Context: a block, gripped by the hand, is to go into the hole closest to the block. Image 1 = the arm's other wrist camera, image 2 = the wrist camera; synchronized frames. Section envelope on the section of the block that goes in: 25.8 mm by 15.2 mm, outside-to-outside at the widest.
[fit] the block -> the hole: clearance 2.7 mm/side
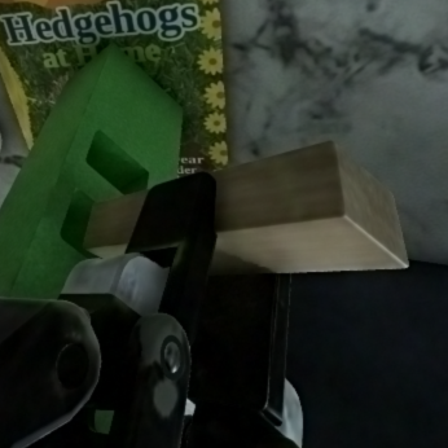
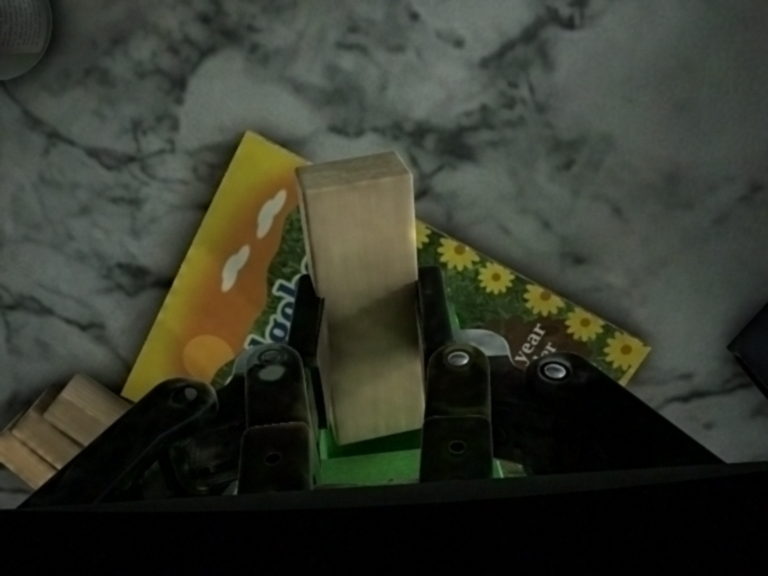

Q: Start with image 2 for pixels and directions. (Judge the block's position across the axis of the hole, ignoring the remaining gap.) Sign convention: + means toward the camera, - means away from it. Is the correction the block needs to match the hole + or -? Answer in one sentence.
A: The correction is -.
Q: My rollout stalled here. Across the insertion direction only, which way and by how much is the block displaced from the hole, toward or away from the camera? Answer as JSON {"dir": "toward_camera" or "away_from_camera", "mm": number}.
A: {"dir": "toward_camera", "mm": 2.8}
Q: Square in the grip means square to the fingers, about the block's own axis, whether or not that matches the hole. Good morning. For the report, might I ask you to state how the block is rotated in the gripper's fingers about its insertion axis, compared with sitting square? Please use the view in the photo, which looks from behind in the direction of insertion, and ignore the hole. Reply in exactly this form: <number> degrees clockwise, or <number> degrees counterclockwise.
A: 12 degrees counterclockwise
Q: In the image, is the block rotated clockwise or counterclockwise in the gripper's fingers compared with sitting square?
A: counterclockwise
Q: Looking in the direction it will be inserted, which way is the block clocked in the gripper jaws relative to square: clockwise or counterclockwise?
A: Counterclockwise
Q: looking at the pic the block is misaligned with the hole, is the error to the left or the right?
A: to the right
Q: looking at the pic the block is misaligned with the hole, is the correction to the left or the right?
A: to the left
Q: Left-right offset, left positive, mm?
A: -1.4 mm
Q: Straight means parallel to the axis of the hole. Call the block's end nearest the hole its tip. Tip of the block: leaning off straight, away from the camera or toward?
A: Away
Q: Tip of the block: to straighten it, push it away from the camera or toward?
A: Toward
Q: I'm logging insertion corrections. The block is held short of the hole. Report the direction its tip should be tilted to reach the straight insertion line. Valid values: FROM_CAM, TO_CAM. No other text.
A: TO_CAM
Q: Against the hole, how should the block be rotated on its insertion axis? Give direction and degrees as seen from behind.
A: Clockwise 11°
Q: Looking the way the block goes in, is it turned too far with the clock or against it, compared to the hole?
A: Against it
